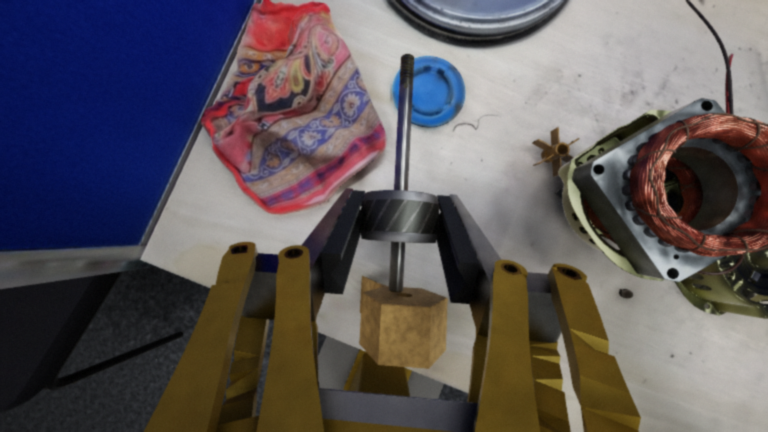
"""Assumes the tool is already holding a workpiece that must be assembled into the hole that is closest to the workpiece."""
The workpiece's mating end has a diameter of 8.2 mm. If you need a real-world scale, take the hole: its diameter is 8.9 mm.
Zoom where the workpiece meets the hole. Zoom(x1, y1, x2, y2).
zoom(350, 220, 450, 320)
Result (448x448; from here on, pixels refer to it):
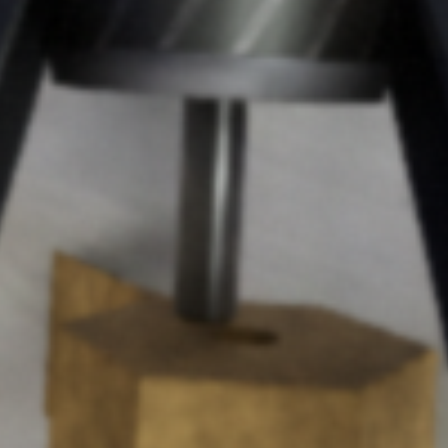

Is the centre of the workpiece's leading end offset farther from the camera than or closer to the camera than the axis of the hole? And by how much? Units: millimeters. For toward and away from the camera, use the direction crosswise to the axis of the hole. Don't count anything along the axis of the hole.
Can't tell exactly from this view: somewhere between 6.0 mm closer and 4.0 mm farther. I'd look again from closer, or from another side.

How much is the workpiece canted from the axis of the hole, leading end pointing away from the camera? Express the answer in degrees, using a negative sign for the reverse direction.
0

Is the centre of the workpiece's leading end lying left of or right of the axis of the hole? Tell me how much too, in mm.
5.2 mm left

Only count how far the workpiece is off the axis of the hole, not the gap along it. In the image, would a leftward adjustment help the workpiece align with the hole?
No
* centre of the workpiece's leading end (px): (204, 317)
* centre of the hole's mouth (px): (244, 336)
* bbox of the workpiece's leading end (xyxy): [172, 310, 237, 325]
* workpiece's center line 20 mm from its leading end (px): (213, 159)
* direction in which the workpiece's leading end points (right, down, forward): [-0.05, 1.00, -0.06]
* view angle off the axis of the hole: 77°
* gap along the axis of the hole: 2.9 mm
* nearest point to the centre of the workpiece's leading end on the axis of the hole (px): (245, 313)
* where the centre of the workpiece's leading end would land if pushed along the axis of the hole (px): (203, 340)
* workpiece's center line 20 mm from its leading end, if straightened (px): (212, 159)
